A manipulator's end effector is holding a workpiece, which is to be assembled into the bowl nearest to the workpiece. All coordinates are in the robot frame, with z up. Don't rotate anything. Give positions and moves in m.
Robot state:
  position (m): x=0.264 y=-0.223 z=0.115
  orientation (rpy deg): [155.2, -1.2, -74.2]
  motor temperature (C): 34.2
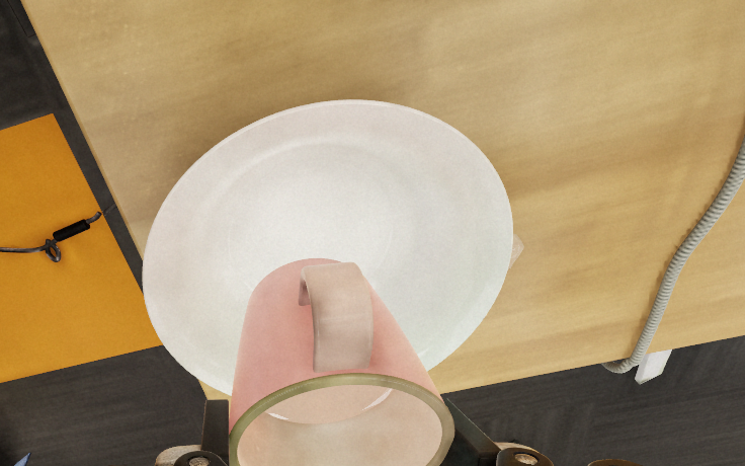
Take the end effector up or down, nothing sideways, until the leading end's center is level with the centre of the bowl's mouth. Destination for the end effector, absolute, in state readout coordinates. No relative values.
x=0.264 y=-0.223 z=0.093
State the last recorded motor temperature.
34.2 C
